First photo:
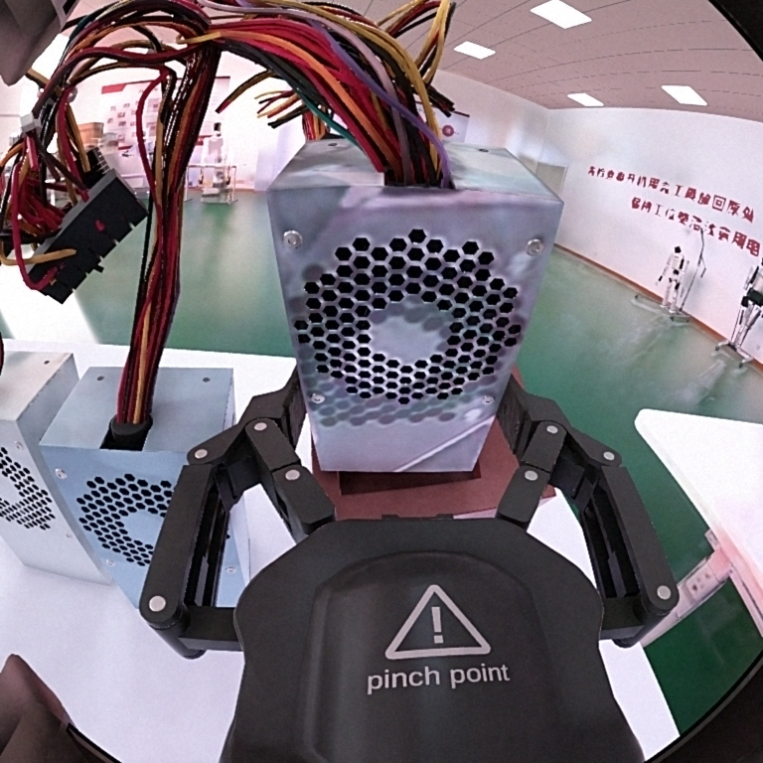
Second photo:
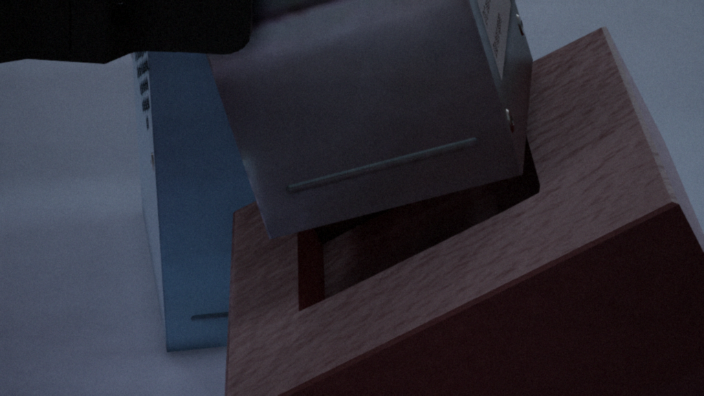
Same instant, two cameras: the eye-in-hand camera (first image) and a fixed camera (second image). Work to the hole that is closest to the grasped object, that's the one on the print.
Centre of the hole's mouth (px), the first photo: x=404, y=437
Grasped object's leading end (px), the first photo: x=396, y=424
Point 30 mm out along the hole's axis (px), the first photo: x=408, y=415
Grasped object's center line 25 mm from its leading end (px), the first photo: x=398, y=397
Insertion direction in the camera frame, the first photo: [-0.02, 0.52, 0.85]
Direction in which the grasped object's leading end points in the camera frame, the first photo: [-0.01, 0.67, 0.75]
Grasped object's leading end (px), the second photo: x=407, y=145
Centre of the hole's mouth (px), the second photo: x=411, y=194
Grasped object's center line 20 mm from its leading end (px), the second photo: x=383, y=73
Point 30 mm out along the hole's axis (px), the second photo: x=356, y=94
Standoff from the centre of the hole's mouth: 10 mm
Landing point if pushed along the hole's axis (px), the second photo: x=425, y=180
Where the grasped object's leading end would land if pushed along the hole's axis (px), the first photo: x=395, y=431
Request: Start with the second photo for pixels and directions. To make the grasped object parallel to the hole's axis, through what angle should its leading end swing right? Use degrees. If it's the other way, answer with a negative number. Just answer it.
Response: 10
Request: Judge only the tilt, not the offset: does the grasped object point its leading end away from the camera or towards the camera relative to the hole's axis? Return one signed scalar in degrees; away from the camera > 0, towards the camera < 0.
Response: 2
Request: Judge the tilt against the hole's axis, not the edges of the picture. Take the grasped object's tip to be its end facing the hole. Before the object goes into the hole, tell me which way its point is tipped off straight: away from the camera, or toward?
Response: Away
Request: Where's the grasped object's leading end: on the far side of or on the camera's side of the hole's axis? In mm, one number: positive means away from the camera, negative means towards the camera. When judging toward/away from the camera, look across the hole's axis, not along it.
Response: 5
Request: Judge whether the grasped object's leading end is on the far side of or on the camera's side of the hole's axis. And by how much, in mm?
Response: 5 mm to the far side
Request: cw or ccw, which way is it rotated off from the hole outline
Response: cw
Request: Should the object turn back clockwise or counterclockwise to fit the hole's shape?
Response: counterclockwise
